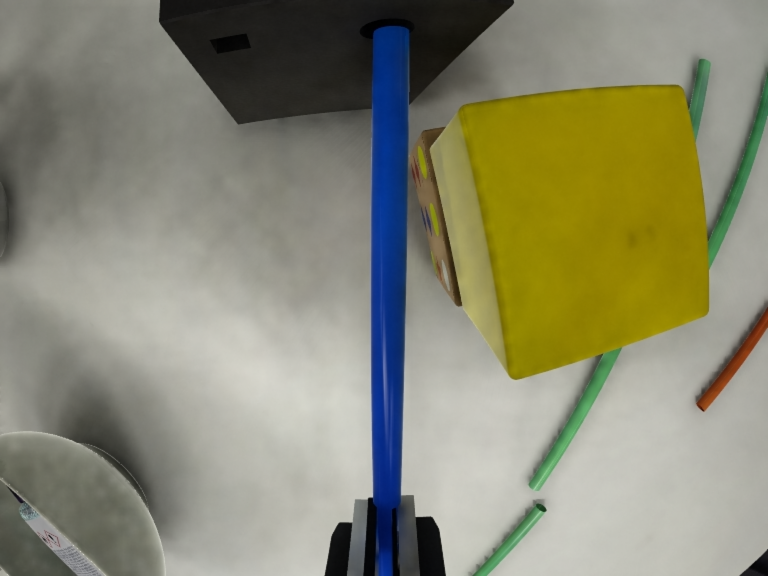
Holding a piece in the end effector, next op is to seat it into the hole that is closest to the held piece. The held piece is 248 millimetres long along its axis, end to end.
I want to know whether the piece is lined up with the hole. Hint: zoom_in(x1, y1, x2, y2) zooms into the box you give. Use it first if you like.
zoom_in(310, 0, 470, 160)
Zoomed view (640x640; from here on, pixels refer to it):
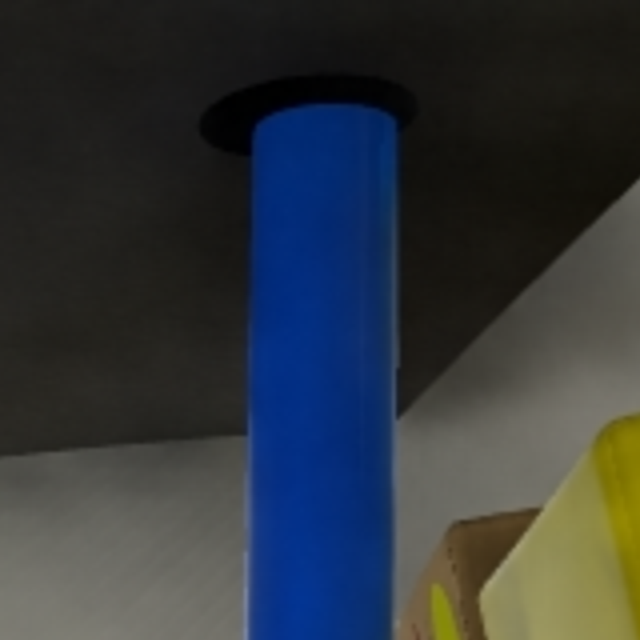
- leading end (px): (325, 125)
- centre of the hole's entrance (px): (308, 117)
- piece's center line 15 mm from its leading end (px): (326, 365)
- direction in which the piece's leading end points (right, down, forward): [0.00, -0.97, -0.23]
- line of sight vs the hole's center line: 65 deg
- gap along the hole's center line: 0.6 mm
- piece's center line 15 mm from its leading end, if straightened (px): (356, 362)
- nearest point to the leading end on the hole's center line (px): (309, 126)
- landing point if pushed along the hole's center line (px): (324, 116)

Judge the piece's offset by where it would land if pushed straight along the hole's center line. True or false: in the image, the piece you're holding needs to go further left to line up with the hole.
True

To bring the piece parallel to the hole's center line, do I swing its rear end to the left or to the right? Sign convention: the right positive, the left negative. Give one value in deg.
6

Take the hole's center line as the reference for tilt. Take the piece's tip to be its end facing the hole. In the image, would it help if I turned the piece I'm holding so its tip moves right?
No
